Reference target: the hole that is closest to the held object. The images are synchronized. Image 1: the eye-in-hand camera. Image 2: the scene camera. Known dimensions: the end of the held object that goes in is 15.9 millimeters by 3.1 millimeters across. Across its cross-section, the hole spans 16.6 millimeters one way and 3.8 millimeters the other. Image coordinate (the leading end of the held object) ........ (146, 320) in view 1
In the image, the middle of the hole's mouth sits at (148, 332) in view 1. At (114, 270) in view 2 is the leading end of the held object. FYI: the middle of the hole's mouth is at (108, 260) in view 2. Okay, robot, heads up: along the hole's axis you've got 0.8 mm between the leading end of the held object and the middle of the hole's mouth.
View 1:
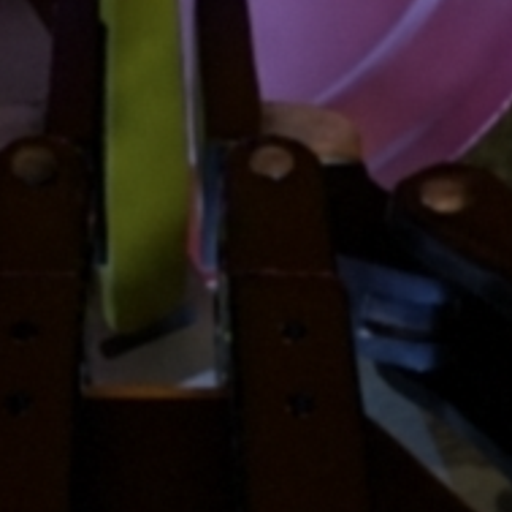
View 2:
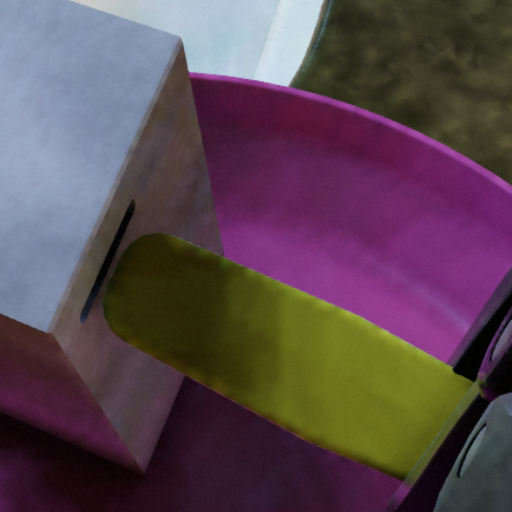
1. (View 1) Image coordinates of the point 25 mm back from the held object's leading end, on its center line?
(144, 208)
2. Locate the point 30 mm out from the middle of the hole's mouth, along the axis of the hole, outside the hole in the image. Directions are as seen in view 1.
(143, 215)
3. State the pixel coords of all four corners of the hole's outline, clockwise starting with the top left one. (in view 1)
(95, 343), (189, 303), (200, 321), (105, 361)
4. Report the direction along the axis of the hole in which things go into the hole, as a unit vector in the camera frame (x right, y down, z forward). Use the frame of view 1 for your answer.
[0.06, 0.68, 0.73]
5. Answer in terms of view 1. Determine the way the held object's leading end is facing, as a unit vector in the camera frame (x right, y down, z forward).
[0.05, 0.76, 0.64]
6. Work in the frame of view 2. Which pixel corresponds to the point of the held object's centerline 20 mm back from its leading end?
(261, 344)
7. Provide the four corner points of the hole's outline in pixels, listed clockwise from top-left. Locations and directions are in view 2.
(132, 196), (136, 206), (83, 325), (78, 317)
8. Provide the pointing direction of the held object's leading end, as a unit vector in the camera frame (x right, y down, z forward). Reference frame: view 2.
[-0.88, -0.40, 0.26]
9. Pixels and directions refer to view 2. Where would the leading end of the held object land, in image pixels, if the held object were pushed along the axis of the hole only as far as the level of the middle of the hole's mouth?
(108, 268)
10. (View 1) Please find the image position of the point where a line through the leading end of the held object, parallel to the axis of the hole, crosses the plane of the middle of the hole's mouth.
(146, 323)
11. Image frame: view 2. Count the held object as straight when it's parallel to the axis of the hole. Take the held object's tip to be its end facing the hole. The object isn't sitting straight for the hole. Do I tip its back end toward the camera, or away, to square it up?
Toward
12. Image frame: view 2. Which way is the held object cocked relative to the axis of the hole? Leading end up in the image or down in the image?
Up
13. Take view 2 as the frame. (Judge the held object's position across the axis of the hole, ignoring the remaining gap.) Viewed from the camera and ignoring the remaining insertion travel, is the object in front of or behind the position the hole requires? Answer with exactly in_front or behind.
behind
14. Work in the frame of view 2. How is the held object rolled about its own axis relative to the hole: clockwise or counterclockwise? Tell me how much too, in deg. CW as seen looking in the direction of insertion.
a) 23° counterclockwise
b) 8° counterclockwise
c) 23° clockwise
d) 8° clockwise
b
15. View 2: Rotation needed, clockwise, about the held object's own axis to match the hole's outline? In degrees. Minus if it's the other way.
8
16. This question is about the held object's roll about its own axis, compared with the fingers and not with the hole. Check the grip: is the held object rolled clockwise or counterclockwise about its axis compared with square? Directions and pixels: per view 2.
Counterclockwise
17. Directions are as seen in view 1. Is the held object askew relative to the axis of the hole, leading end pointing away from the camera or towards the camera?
Towards
